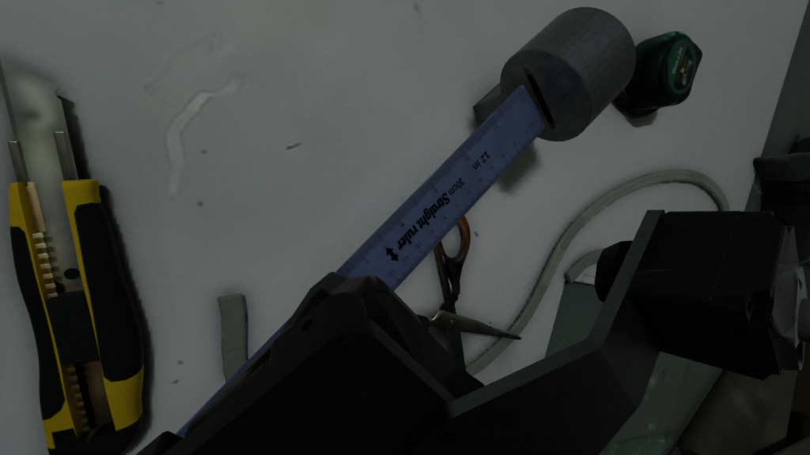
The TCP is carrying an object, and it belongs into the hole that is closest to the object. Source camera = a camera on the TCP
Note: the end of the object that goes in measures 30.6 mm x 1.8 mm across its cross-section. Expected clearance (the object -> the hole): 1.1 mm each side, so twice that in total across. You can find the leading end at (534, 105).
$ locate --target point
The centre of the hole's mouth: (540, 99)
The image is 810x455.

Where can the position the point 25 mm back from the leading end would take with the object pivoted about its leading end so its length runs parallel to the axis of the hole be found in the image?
(507, 131)

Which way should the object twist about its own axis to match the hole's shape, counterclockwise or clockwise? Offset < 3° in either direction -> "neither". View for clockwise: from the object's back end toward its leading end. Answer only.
neither

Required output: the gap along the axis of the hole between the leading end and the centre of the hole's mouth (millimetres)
4

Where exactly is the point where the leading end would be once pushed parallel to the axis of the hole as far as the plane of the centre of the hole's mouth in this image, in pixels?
(539, 101)

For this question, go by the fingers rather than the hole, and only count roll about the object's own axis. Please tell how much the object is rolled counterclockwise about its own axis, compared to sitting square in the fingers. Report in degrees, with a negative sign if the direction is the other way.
1.3

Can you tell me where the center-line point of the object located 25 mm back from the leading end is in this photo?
(508, 133)

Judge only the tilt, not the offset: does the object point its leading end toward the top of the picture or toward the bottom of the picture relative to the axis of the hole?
up

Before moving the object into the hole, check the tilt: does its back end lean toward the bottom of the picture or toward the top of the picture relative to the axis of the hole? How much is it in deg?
2.2° down

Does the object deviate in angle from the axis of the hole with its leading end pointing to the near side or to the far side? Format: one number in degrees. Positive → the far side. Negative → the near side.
-1.5

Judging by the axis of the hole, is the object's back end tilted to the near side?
no
